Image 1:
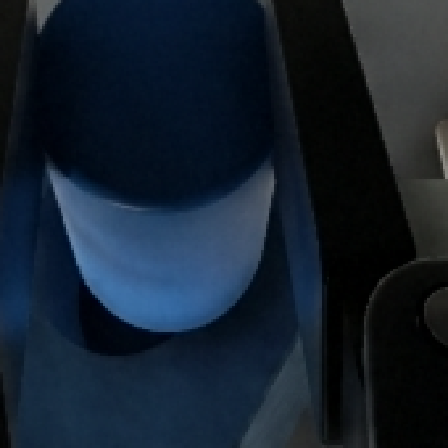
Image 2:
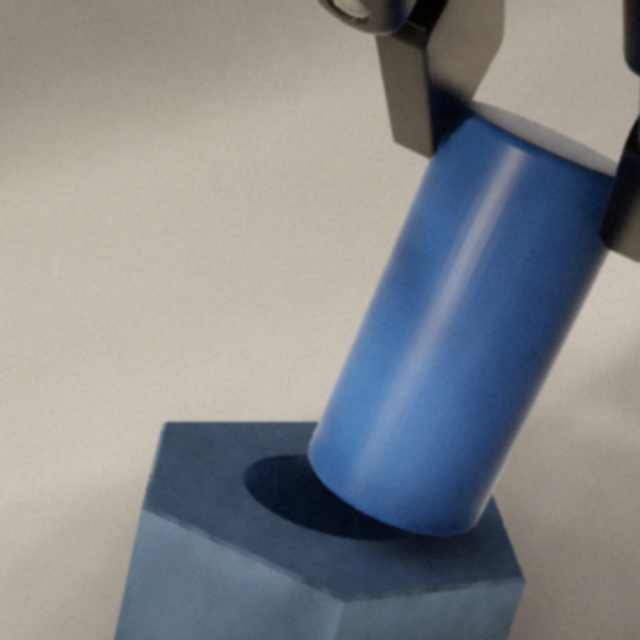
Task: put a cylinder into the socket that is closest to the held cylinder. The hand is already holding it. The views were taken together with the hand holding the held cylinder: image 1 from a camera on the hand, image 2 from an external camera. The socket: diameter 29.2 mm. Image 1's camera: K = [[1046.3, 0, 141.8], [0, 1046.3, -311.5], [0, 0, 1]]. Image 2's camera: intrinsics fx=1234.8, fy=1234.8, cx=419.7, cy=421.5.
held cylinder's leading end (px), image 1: [167, 223]
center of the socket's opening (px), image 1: [120, 243]
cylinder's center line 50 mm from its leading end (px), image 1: [159, 96]
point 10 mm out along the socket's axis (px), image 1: [107, 225]
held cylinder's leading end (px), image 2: [391, 486]
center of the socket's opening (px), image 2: [335, 495]
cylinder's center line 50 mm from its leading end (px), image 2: [527, 189]
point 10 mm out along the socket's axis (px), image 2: [351, 437]
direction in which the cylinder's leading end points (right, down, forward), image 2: [-0.39, 0.85, 0.35]
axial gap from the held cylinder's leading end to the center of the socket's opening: 4 mm
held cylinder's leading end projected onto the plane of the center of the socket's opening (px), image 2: [385, 510]
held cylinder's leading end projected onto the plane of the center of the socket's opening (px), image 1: [172, 231]

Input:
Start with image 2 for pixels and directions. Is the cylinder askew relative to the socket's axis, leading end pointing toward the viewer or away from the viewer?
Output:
away

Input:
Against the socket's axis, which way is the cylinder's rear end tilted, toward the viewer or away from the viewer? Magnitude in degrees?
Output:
toward, 2°

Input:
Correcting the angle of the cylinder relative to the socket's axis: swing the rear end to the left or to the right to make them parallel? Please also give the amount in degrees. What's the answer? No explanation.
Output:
left, 8°

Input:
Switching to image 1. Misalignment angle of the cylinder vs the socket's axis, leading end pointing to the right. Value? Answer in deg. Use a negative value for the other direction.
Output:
-8

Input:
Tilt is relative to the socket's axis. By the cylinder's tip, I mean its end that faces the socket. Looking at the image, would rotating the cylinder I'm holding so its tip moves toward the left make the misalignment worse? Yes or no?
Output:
Yes
